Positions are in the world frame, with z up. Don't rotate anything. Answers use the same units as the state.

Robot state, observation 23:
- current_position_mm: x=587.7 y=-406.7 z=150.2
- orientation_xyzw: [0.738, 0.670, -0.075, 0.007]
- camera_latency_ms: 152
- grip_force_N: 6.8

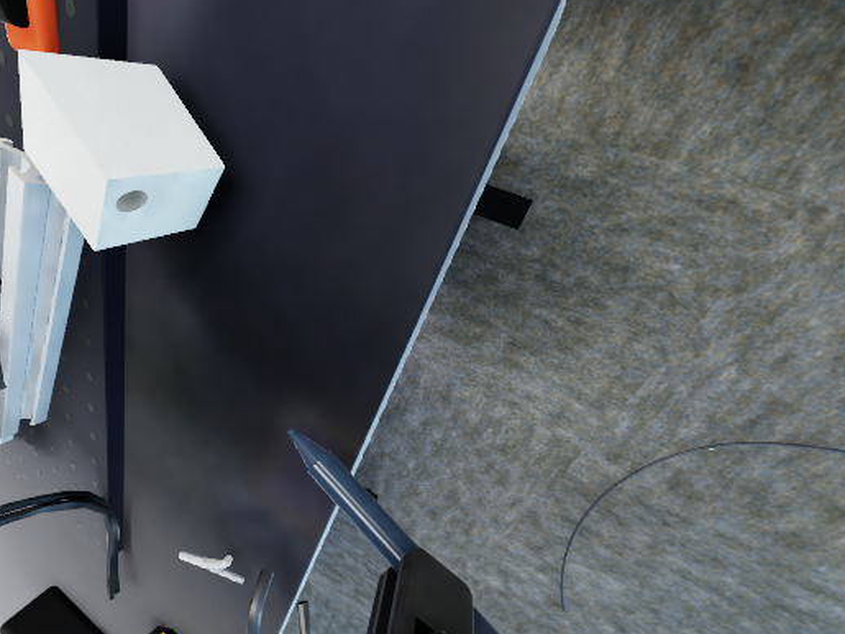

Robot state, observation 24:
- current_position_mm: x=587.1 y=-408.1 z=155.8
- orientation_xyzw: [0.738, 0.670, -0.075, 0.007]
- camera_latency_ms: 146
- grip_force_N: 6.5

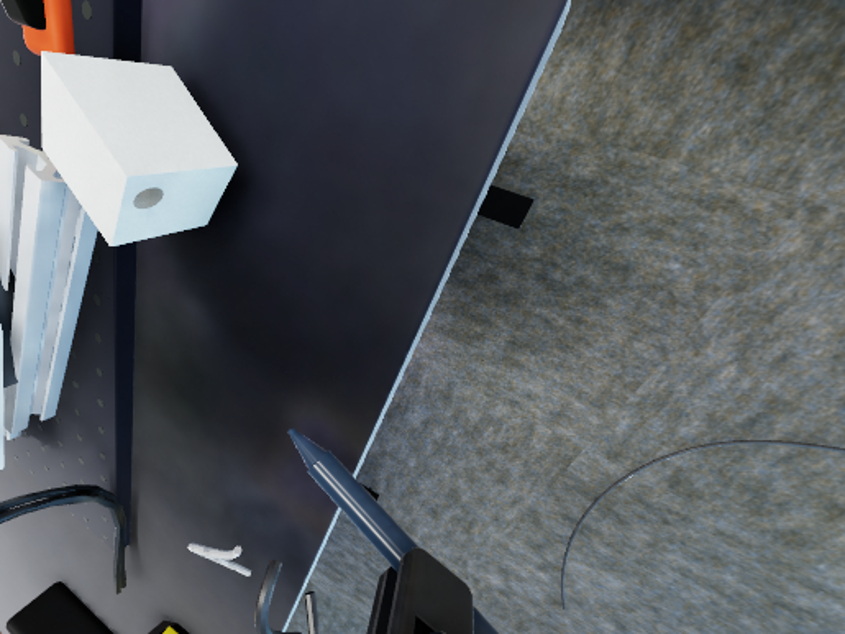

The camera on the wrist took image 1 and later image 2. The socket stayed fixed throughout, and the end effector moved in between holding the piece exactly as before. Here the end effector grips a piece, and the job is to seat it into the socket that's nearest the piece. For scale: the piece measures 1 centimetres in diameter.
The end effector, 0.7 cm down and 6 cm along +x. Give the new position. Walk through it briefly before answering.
Now at x=587.1 y=-408.1 z=155.8
Move by x=60.0 y=0.0 z=-7.0
x: 587.1 + 60.0 = 647.1
y: -408.1 + 0.0 = -408.1
z: 155.8 - 7.0 = 148.8
Answer: x=647.1 y=-408.1 z=148.8
